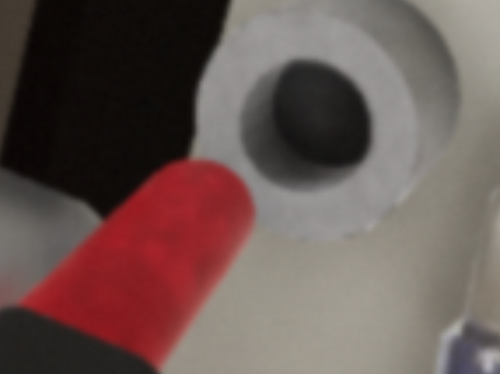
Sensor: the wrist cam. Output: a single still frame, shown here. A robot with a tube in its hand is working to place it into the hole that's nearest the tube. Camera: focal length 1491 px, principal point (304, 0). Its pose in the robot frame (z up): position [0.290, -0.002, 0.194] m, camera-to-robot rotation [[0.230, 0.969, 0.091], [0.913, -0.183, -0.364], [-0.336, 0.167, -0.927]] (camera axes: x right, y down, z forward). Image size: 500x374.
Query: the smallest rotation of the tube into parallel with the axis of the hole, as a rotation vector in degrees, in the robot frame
[4, -5, 0]
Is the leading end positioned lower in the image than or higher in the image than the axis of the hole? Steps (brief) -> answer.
Leading end at (197, 212), hole at (304, 126)
Gap along the axis ≈ 31.8 mm
Pushed straight in, it lands at (297, 138)
Its miss has a component of 12.7 px down in the image
Scale that way ≈ 7.55 px/mm
Offset = 12.7 / 7.55 = 1.7 mm
Final answer: lower
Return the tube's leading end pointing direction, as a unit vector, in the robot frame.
[-0.09, -0.07, -0.99]
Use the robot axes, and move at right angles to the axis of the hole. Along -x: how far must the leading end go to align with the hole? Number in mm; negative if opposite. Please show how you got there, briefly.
Move right ≈ 1.0 mm, along [0.24, 0.97, 0.00]
Move down in the image ≈ -1.7 mm, along [0.97, -0.24, 0.00]
x: 1.0 × 0.24 + -1.7 × 0.97 = -1.4 mm
Final answer: +1.4
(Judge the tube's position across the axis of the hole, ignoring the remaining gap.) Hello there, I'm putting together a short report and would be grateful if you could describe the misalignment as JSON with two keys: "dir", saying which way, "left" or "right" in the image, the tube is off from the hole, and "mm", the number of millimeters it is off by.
{"dir": "left", "mm": 1.0}
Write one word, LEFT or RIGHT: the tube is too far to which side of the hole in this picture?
LEFT
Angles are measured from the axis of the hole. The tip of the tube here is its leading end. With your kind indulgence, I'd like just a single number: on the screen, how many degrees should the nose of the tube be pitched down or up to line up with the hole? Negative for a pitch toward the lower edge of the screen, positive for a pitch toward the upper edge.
-4°
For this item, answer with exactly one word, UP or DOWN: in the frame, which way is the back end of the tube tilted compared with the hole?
DOWN
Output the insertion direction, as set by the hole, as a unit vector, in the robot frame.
[0.00, 0.00, -1.00]
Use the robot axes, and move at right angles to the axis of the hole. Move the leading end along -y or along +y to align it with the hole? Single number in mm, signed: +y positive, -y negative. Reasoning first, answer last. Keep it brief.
Move right ≈ 1.0 mm, along [0.24, 0.97, 0.00]
Move down in the image ≈ -1.7 mm, along [0.97, -0.24, 0.00]
y: 1.0 × 0.97 + -1.7 × -0.24 = 1.4 mm
Final answer: +1.4
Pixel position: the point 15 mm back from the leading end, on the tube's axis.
(149, 269)
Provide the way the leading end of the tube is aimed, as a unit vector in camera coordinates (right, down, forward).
[0.25, -0.24, 0.94]
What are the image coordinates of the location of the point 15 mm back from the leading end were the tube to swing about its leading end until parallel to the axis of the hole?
(137, 257)
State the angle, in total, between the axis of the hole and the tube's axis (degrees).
6
